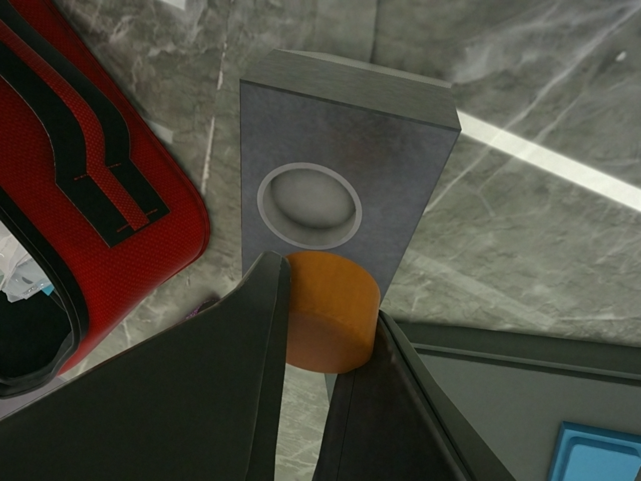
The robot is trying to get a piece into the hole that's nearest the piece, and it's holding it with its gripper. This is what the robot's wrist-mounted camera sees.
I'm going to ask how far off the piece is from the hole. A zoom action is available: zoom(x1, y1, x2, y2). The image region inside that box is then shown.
zoom(230, 90, 550, 410)
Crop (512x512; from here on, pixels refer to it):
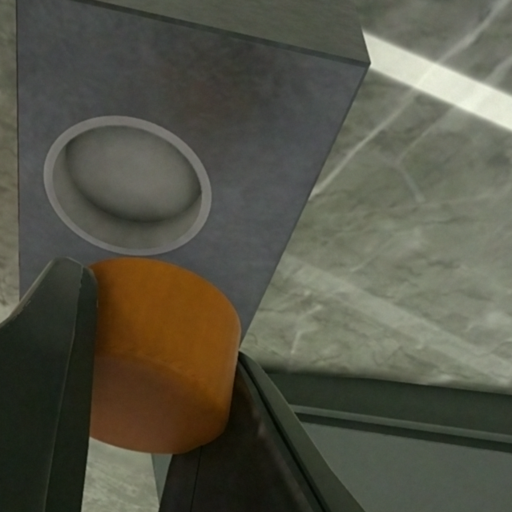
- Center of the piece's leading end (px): (150, 321)
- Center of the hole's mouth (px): (125, 192)
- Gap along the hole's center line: 32 mm
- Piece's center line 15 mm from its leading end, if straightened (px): (131, 404)
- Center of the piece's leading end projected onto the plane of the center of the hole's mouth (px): (179, 196)

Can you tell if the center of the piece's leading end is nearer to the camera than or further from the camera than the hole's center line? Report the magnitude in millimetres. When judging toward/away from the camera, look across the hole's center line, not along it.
Nearer, 3 mm

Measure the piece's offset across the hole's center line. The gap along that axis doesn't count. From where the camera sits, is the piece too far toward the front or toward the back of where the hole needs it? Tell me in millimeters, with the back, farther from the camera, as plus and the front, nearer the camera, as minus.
-3 mm

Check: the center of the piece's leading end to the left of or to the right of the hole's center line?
Right

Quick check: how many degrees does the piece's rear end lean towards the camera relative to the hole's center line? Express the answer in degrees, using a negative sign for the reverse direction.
-3

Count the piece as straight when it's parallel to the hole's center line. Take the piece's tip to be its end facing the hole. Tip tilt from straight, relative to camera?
3° toward the camera.
